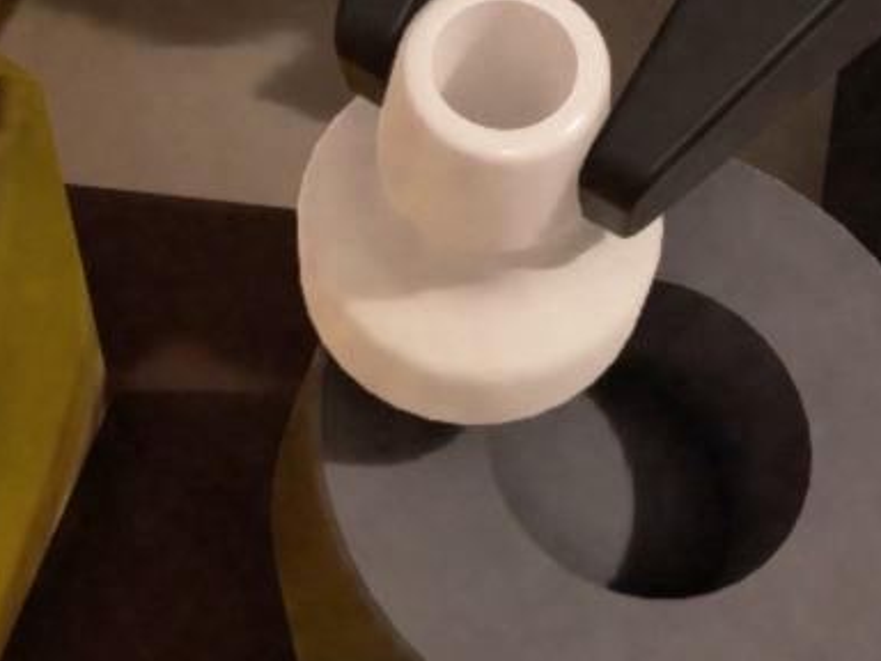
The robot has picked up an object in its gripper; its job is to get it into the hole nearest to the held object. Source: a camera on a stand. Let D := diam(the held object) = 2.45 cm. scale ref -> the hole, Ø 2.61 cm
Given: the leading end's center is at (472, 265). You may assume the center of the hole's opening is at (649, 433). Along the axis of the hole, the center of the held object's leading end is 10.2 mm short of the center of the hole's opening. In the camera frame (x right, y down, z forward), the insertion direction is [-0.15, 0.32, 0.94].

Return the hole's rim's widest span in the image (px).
343

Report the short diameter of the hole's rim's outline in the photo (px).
305

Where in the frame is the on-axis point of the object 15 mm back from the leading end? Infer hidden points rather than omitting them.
(487, 170)

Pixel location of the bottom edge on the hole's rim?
(659, 600)

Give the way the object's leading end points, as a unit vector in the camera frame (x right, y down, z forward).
[0.02, 0.30, 0.95]

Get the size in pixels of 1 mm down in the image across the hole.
12.3

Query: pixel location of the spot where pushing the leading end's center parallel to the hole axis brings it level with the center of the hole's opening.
(441, 320)

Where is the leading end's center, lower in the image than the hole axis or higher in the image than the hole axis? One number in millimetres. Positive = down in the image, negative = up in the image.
-8

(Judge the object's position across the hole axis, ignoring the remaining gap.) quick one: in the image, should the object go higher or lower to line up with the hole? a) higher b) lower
b

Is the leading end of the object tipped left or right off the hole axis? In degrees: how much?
10 deg right

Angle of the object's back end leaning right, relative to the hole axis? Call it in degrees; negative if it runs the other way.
-10
